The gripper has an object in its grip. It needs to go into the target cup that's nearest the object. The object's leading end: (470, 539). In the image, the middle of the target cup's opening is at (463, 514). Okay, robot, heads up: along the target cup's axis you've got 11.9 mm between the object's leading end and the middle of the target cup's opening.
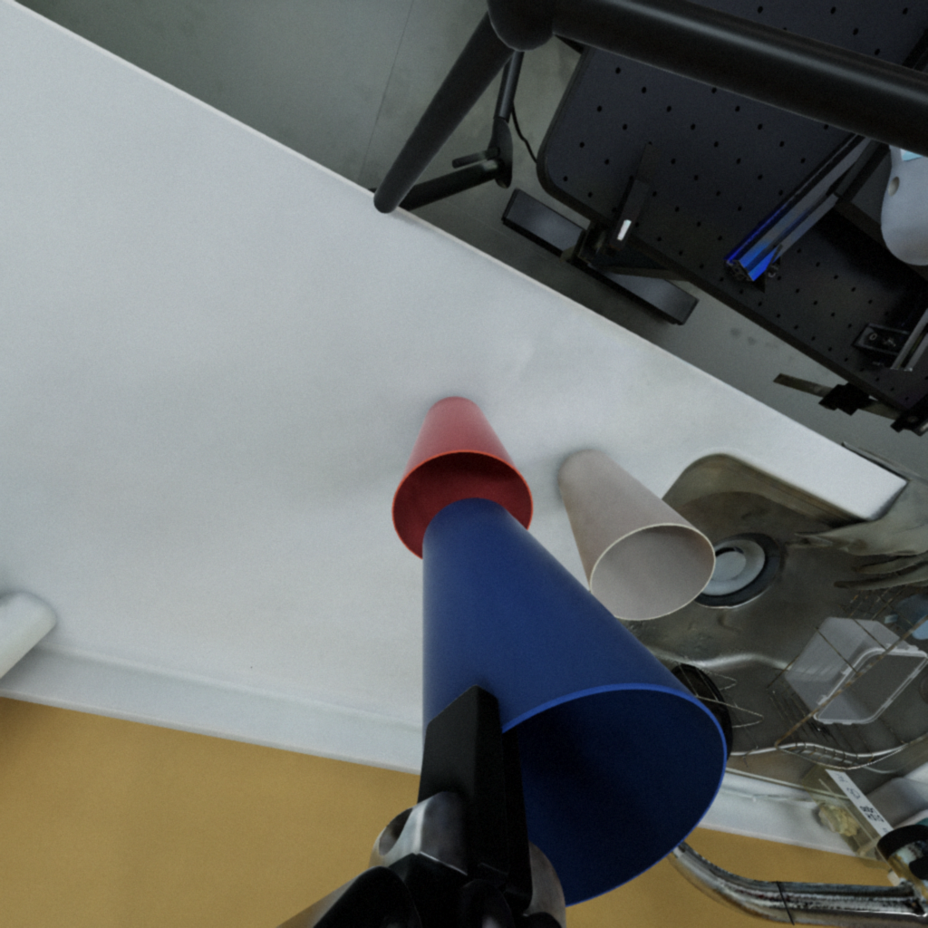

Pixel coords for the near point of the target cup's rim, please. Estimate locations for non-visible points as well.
(456, 451)
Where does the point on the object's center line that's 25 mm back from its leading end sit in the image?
(479, 561)
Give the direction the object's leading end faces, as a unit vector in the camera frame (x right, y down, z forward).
[-0.19, -0.32, 0.93]
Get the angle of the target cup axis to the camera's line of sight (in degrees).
34°
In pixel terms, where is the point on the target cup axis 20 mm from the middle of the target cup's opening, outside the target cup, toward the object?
(464, 532)
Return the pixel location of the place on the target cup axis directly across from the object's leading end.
(464, 524)
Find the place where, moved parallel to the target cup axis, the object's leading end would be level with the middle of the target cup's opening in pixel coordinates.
(468, 528)
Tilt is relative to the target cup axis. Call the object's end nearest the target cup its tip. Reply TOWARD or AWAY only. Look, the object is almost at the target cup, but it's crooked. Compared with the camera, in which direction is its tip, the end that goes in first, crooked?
AWAY
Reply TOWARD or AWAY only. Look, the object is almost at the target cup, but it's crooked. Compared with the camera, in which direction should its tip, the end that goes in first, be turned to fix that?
TOWARD
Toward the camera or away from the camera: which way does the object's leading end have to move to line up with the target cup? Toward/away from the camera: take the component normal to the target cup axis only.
toward
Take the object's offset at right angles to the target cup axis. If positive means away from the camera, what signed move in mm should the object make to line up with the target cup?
-11.8 mm
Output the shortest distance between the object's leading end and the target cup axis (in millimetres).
12.2 mm
